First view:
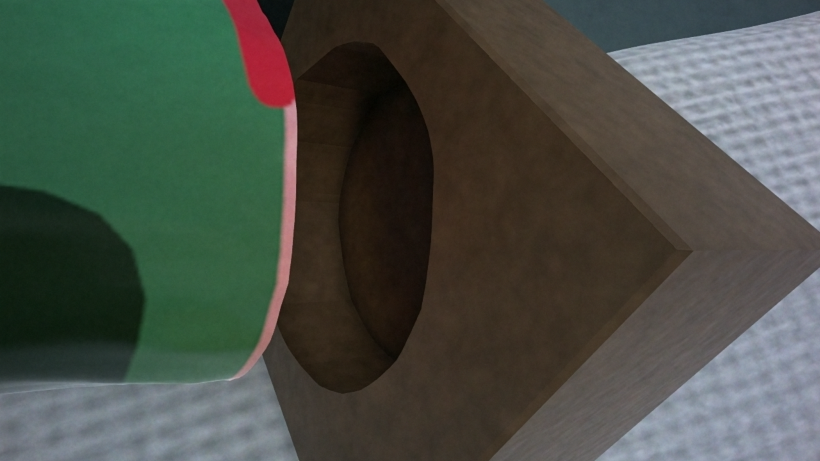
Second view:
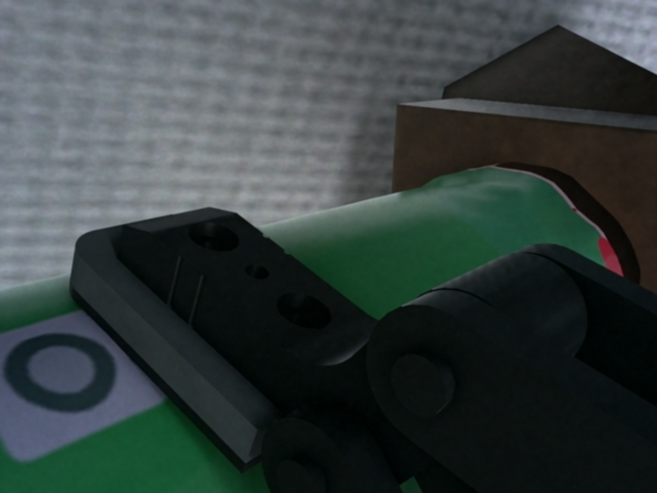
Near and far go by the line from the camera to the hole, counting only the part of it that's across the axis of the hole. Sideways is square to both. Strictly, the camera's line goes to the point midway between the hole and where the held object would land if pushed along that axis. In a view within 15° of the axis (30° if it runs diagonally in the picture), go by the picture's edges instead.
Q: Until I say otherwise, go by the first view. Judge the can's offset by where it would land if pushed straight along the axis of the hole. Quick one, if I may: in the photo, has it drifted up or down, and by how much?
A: Up, 5 mm
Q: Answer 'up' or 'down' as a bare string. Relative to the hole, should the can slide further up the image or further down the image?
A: down
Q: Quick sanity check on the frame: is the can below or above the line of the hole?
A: Above
